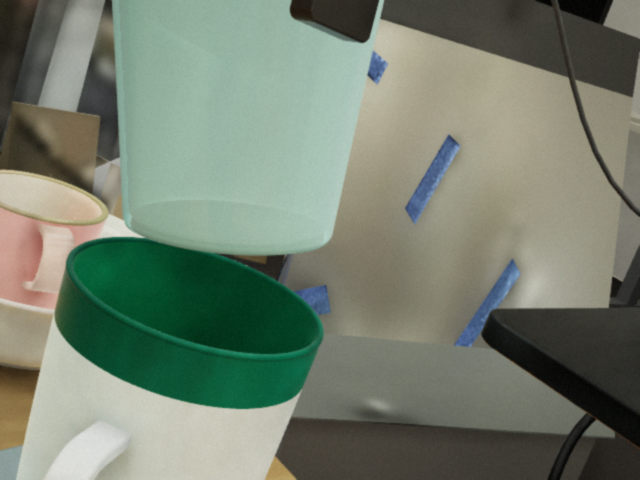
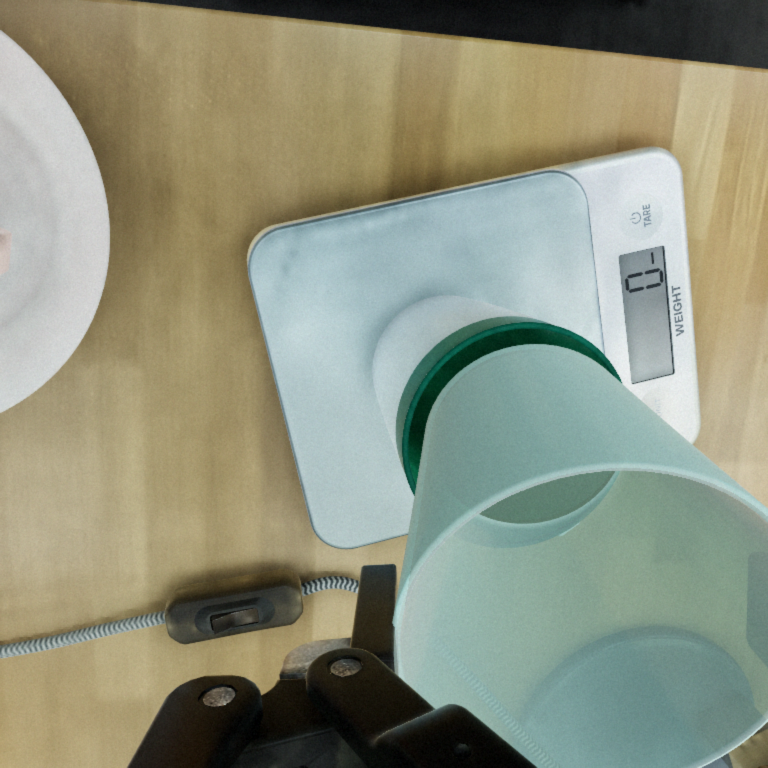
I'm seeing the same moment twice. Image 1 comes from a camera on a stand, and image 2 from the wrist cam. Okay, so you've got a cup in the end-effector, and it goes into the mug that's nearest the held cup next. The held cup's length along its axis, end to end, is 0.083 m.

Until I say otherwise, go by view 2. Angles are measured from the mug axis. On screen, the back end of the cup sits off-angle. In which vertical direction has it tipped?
Down

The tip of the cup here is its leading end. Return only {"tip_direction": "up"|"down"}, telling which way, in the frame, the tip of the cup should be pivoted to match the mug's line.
{"tip_direction": "down"}

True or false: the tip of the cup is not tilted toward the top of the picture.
False

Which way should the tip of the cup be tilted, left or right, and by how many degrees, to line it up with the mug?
Left, 11 degrees

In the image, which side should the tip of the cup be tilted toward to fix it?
Left

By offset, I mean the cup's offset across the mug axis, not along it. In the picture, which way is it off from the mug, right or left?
left

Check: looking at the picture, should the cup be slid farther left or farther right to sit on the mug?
Farther right

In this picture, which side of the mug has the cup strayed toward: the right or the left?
It has strayed toward the left.

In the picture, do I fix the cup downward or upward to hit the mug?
Fix it downward in the picture.

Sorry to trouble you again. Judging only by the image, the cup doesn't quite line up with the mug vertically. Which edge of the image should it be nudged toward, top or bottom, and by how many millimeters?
Bottom, 6.8 mm
